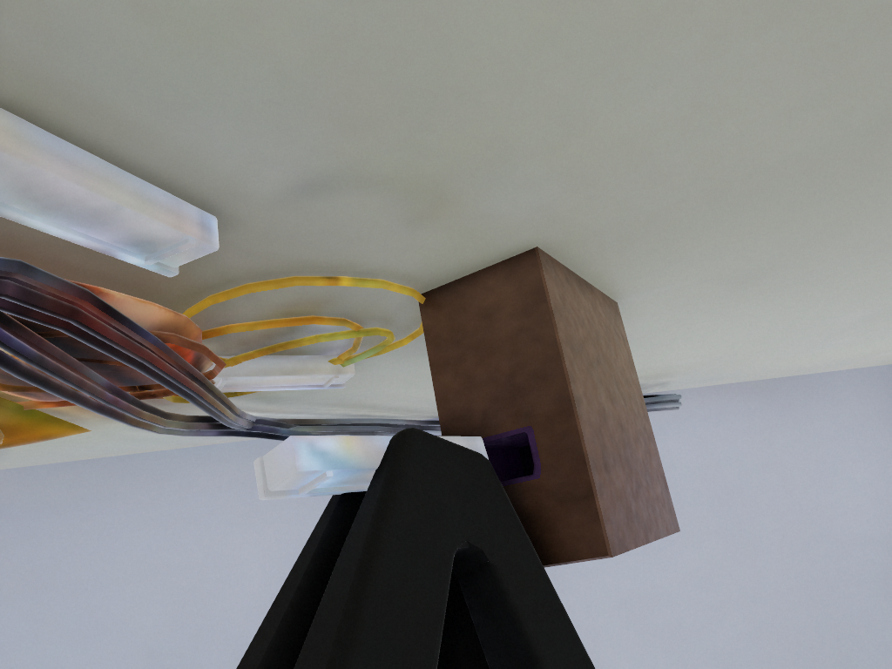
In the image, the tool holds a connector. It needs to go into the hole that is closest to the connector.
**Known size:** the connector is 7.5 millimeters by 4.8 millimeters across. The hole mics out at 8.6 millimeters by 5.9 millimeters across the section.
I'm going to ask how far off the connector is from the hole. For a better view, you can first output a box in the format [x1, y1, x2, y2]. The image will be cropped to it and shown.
[320, 320, 620, 620]
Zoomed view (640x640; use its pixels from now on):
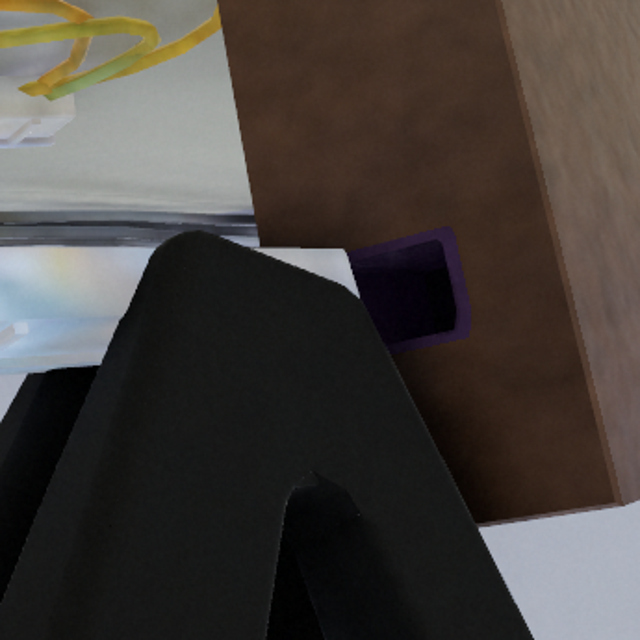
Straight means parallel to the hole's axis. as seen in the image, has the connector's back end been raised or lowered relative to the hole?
it's been lowered.
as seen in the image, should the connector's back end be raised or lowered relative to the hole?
it should be raised.
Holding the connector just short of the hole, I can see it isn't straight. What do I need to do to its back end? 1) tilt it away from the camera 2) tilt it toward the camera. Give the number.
2
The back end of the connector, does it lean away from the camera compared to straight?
Yes
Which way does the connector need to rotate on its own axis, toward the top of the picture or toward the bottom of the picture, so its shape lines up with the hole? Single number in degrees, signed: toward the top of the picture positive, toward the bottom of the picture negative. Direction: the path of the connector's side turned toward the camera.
-9
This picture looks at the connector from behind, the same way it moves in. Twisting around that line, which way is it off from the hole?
Counterclockwise.
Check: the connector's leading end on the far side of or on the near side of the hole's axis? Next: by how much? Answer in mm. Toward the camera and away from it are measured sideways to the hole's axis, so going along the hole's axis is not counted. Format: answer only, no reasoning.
5 mm to the far side
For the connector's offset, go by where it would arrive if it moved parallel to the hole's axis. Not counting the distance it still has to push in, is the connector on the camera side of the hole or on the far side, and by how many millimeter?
On the far side, 5 mm.
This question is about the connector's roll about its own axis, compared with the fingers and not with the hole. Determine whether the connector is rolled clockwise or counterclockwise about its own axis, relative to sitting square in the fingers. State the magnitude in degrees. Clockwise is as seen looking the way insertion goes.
1 degree clockwise
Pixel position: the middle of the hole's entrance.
(392, 296)
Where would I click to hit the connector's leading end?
(323, 301)
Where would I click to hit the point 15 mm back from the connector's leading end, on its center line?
(152, 307)
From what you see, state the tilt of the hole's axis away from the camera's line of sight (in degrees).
27
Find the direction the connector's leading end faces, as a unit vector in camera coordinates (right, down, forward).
[0.71, 0.11, 0.70]
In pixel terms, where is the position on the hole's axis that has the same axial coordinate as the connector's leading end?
(383, 296)
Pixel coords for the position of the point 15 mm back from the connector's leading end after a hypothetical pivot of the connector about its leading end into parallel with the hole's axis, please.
(196, 299)
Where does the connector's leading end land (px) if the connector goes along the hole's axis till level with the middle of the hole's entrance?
(333, 301)
